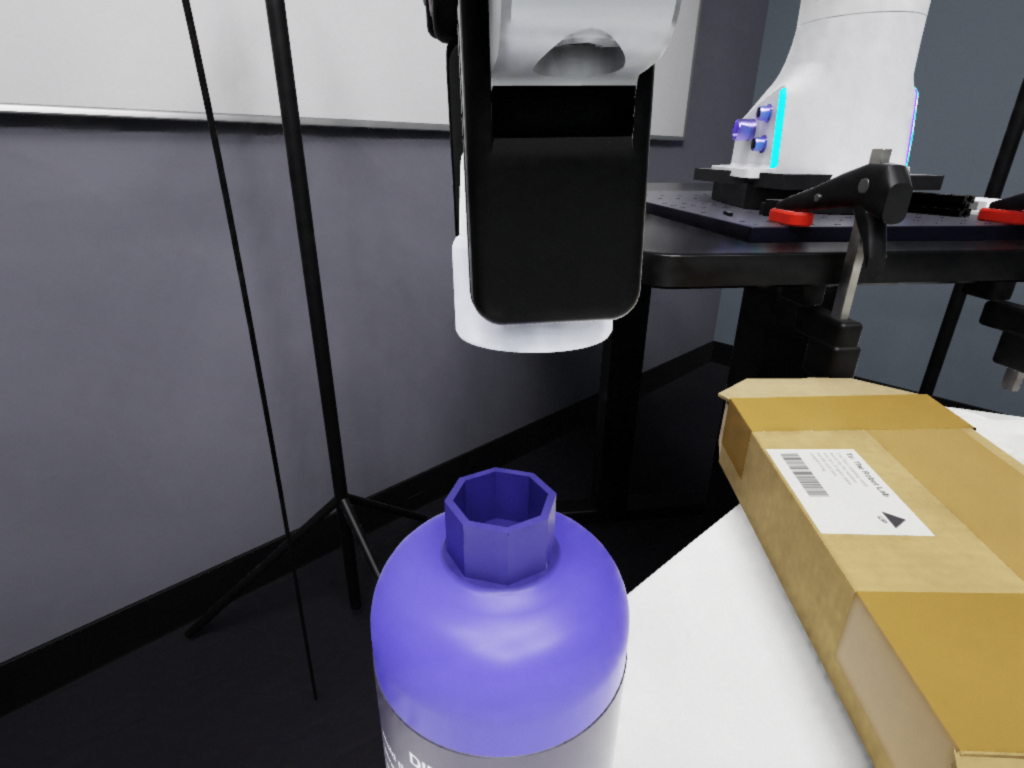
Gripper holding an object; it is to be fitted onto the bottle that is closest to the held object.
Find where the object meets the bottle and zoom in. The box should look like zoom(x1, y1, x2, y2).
zoom(330, 110, 740, 520)
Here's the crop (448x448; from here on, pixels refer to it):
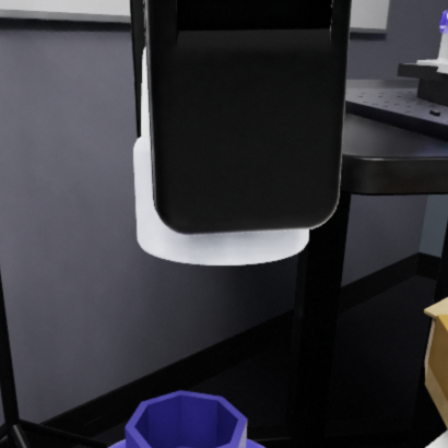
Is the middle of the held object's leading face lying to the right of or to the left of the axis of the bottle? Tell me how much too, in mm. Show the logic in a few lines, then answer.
Bottom at (222, 241), bottle at (187, 422)
Gap along the axis ≈ 29.6 mm
Pushed straight on, it lands at (217, 410)
Its miss has a component of 29.9 px right
Scale that way ≈ 6.06 px/mm
Offset = 29.9 / 6.06 = 4.9 mm
Answer: 4.9 mm right
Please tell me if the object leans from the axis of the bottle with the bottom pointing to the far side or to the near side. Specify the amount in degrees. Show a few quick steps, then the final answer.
If it were straight, the object would be seen about 73° from end-on
It's seen about 75° from end-on
Its tail end leans 75 - 73 = 2° to the far side, so its bottom points to the near side
Answer: 2° to the near side
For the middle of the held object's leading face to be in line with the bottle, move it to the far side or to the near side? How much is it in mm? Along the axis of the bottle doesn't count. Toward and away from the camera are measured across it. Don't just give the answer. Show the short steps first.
Bottom at (222, 241), bottle at (187, 422)
Gap along the axis ≈ 29.6 mm
Pushed straight on, it lands at (217, 410)
Its miss has a component of 13.0 px to the far side
Scale that way ≈ 3.48 px/mm
Offset = 13.0 / 3.48 = 3.7 mm
Answer: 3.7 mm to the near side
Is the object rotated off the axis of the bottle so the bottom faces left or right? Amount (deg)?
1° right
